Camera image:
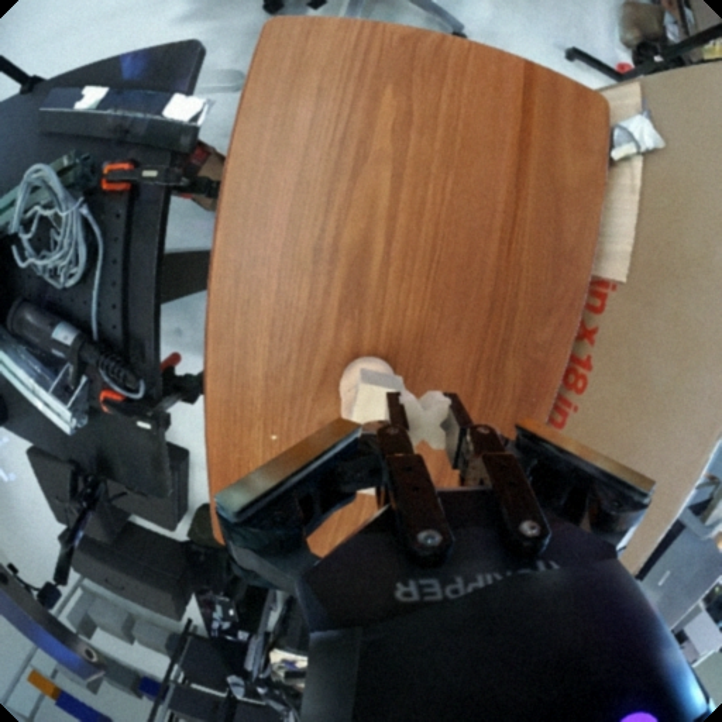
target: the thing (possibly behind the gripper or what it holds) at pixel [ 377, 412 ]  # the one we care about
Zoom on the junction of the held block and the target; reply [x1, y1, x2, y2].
[350, 290, 530, 470]
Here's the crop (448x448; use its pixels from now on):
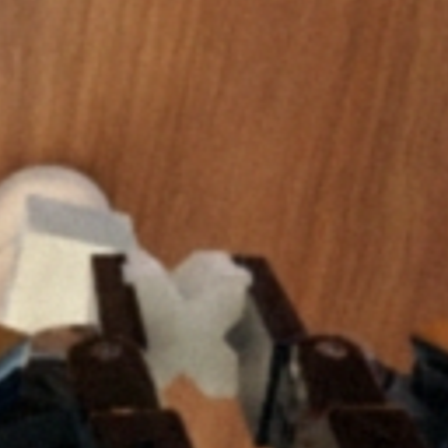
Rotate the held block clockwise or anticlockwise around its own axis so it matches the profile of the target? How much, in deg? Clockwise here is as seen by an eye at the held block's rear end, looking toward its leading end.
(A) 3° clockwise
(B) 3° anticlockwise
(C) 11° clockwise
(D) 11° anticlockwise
C
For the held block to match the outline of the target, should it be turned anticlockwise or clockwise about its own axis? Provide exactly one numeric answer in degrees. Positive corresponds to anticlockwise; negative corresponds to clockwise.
-11
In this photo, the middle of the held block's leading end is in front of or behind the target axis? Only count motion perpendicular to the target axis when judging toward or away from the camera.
in front
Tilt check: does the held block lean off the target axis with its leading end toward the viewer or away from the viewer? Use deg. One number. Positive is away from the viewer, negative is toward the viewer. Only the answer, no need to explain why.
+13
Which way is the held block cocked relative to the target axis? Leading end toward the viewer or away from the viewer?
away
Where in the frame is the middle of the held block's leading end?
[166, 305]
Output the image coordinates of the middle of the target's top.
[68, 304]
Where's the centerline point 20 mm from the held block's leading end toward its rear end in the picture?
[181, 330]
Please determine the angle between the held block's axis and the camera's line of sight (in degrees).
16°
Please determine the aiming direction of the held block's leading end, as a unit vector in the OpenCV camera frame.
[0.01, -0.09, 1.00]
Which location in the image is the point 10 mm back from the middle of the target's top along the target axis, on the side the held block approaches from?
[69, 323]
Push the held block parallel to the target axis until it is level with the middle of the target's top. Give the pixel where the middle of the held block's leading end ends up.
[150, 248]
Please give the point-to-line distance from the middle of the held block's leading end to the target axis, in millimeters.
25.1 mm
